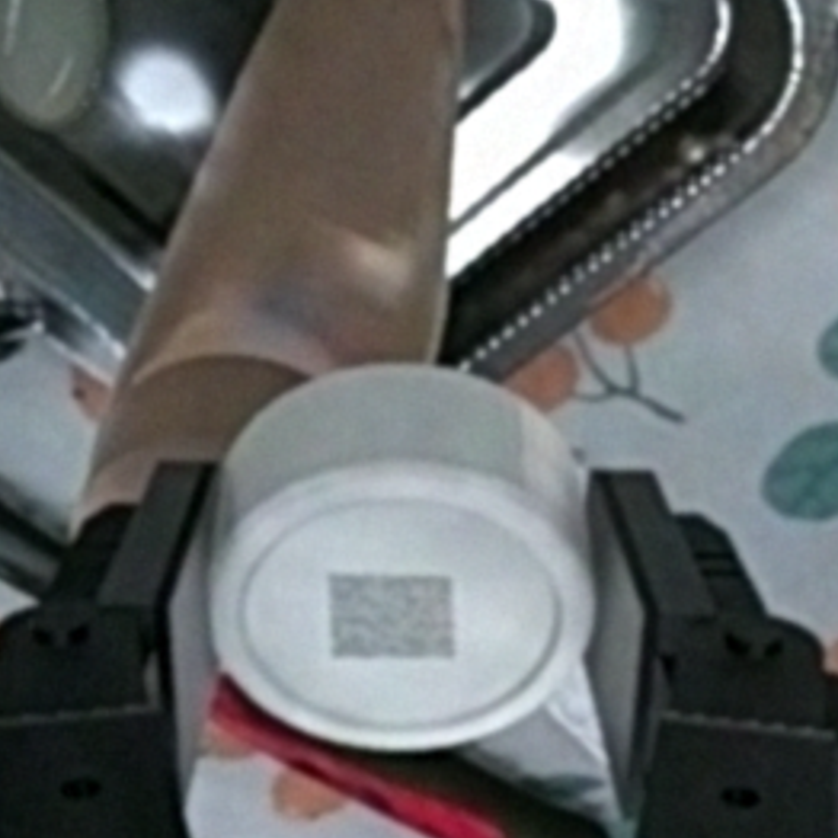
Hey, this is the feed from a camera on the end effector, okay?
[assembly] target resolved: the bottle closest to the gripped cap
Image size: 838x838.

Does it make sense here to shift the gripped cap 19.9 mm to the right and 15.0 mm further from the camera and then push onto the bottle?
Not yet. That move goes the wrong way. Tilt the gripped cap's back end 3 degrees to the left, pivoting on its leading end. Move the gripped cap 19.9 mm to the left and 15.0 mm further from the camera. Then slide it straight on.
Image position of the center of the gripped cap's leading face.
[400, 514]
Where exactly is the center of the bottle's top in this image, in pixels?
[218, 563]
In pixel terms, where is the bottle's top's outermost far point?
[206, 670]
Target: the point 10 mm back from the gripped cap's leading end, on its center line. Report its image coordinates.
[399, 573]
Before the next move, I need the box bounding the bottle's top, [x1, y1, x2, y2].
[71, 440, 369, 671]
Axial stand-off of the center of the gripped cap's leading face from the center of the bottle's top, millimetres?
3.6 mm
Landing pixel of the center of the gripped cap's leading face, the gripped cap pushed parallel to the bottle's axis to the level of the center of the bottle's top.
[401, 494]
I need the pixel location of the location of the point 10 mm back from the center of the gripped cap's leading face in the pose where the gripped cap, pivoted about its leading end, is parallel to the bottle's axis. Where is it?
[394, 572]
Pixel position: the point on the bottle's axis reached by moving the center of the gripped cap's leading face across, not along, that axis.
[213, 583]
